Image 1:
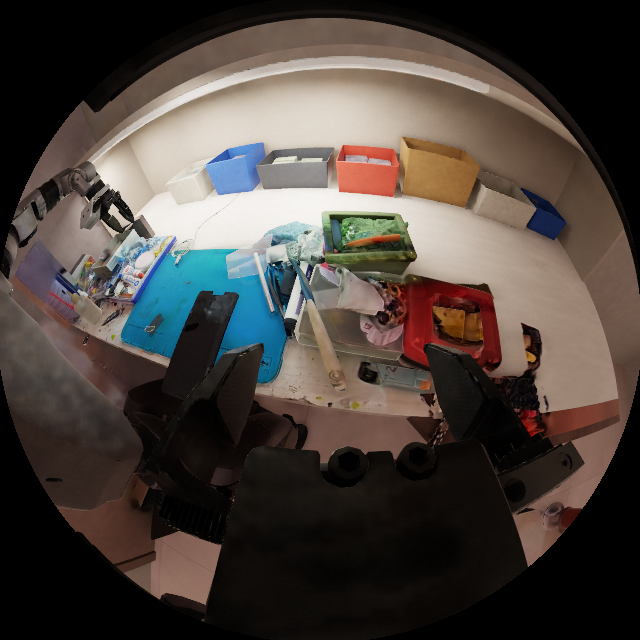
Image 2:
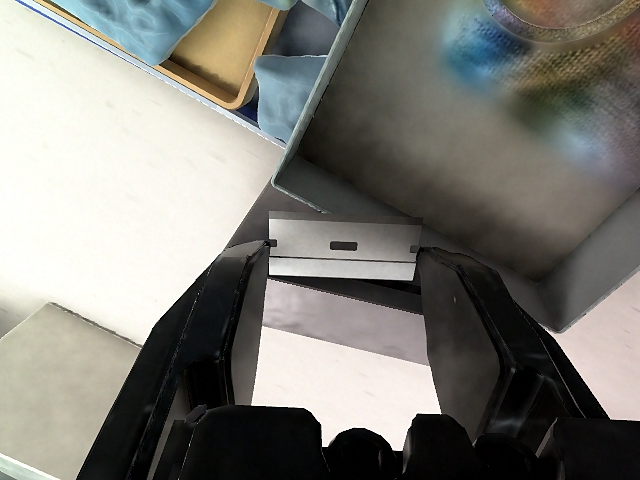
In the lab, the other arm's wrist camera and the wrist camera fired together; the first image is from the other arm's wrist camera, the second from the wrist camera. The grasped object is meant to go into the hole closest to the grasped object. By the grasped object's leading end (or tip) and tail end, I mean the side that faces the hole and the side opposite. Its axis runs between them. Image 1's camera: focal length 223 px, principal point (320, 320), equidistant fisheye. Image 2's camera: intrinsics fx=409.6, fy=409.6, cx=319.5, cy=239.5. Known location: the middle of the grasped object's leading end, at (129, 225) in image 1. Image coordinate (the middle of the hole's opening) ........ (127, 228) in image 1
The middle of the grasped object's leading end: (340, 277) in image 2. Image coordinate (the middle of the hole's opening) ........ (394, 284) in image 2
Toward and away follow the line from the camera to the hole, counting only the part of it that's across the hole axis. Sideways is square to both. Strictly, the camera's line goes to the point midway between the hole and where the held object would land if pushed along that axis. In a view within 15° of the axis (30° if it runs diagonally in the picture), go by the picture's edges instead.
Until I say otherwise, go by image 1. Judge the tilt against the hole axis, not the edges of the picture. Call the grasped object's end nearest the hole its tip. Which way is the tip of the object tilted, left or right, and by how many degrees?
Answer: Left, 3 degrees

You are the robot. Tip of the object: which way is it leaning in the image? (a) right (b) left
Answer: b

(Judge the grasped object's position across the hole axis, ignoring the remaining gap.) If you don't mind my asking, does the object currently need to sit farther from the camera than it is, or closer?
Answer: farther

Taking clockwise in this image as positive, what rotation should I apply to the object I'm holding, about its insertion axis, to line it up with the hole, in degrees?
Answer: +8°

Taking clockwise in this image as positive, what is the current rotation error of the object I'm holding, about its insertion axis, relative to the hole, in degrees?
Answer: -8°
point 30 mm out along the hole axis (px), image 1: (122, 236)
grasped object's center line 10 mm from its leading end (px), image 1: (128, 227)
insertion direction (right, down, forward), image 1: [-0.14, -0.85, 0.50]
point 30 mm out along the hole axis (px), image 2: (426, 192)
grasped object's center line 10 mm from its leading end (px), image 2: (343, 246)
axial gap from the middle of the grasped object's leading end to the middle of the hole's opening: 0.003 m
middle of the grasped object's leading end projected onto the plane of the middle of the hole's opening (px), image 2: (338, 286)
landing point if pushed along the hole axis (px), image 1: (130, 224)

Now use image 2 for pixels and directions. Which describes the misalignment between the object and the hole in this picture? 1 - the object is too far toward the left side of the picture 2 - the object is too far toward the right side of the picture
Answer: 1
